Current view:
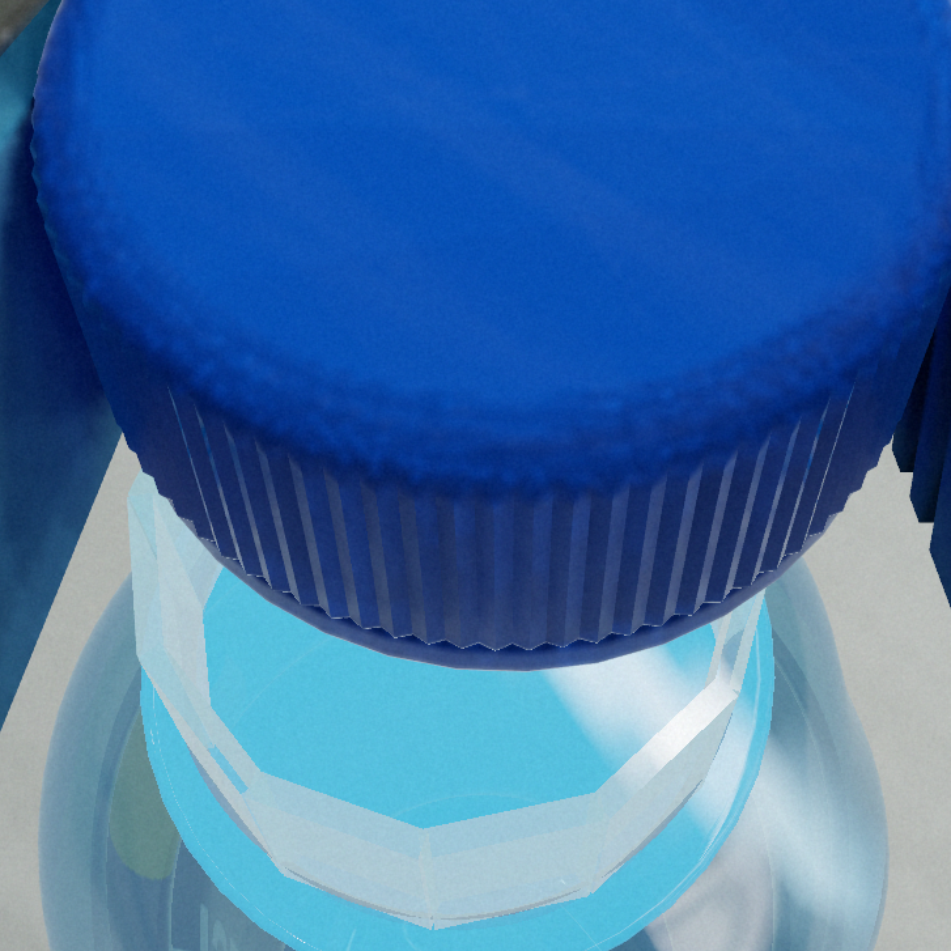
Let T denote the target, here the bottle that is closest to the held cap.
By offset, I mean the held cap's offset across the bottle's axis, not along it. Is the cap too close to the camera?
No.
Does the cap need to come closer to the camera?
Yes.
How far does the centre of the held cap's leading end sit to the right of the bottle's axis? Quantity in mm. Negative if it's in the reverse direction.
3.3
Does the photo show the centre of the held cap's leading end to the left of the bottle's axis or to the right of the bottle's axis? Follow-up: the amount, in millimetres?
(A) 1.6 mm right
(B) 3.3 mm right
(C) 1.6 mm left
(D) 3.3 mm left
B
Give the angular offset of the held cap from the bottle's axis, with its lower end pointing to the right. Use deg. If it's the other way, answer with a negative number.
0
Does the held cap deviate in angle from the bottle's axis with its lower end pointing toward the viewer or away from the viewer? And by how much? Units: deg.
1° toward
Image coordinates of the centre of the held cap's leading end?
[508, 306]
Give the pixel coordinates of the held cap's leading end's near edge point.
[521, 678]
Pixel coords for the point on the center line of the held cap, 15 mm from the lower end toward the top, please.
[508, 122]
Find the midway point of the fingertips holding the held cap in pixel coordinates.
[508, 156]
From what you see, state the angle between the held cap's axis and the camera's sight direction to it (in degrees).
34
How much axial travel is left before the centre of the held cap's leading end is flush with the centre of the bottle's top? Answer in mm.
8.8 mm
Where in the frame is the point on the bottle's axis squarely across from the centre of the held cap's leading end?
[446, 440]
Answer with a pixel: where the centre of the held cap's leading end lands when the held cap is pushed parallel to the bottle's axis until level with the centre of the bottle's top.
[507, 386]
